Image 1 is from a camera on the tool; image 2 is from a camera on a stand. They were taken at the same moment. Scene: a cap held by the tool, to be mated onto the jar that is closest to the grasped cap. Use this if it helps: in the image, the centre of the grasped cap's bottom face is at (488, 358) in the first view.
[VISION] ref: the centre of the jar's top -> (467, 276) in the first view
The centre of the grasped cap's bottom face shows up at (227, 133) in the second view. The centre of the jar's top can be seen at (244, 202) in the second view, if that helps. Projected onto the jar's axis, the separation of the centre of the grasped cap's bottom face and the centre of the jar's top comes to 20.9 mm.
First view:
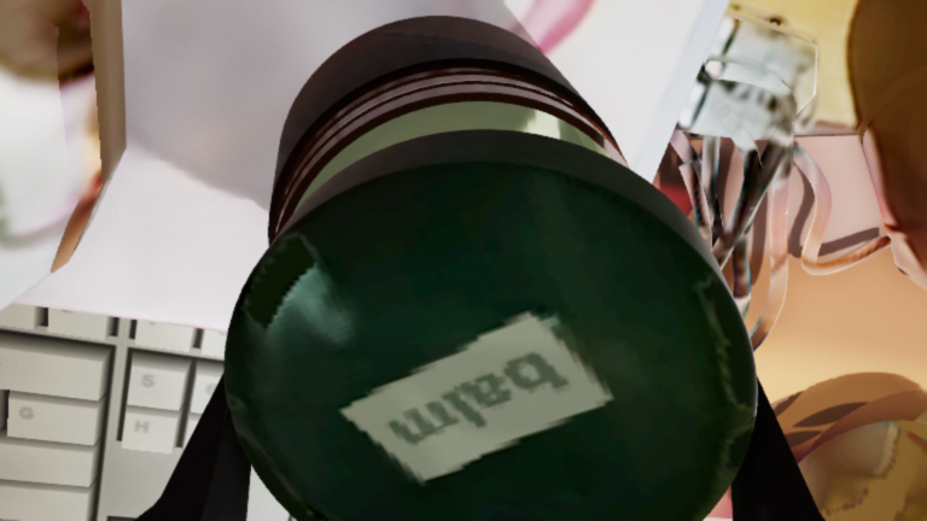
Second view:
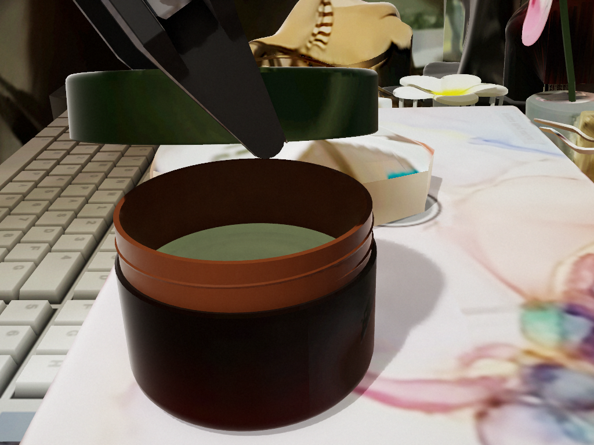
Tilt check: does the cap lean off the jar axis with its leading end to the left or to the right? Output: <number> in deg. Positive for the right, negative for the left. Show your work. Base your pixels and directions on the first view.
Leading end at (488, 358)
10 mm back along its center line: (484, 394)
If it were straight, that would be at (499, 398)
The difference has a component of 13.7 px to the left
At about 6.3 px/mm, that's 13.7 / 6.3 = 2.2 mm
Its rear end leans asin(2.2 / 10) = 13° that way, so its leading end points to the right
Answer: 13

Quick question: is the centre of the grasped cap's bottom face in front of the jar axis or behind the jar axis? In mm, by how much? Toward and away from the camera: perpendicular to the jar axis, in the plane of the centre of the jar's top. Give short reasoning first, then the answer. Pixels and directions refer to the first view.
The first view: leading end at (488, 358), jar at (467, 276)
The second view: leading end at (227, 133), jar at (244, 202)
Let g be the gap along the axis, d the offset away from the first view's camera, and s the offset to the right in the first view
s ≈ -0.5 mm
In the first view it looks 14.4 mm out along the axis: 0.55 g + 0.83 d = 14.4
In the second view it looks 18.8 mm out along the axis: 0.92 g - 0.16 d - 0.36 s = 18.8
Solving: g = 20.9 mm, d = 3.5 mm
Answer: behind, 3.5 mm

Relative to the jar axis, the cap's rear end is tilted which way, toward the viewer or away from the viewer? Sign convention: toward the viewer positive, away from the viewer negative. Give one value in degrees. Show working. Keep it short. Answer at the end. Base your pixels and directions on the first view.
Leading end at (488, 358)
10 mm back along its center line: (484, 394)
If it were straight, that would be at (499, 398)
The difference has a component of 6.0 px toward the viewer
At about 4.69 px/mm, that's 6.0 / 4.69 = 1.3 mm
Its rear end leans asin(1.3 / 10) = 7° that way, so its leading end points away from the viewer
Answer: 7

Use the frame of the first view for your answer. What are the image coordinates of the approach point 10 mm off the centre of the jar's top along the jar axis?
(475, 306)

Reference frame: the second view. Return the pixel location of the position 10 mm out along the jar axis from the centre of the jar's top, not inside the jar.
(242, 169)

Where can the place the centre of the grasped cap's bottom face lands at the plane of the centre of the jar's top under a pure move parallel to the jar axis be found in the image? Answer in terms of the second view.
(232, 204)

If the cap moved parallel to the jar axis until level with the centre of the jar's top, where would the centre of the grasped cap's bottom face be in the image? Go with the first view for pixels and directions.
(468, 291)

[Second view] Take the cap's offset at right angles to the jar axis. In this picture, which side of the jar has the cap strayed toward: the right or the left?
It has strayed toward the left.

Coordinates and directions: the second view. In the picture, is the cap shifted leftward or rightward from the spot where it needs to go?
It's shifted leftward.

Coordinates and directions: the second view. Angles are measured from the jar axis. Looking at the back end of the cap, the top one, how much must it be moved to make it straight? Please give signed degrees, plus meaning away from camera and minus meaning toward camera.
-15°

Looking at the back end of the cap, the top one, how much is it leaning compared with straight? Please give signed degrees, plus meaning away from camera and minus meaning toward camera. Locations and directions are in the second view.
+15°
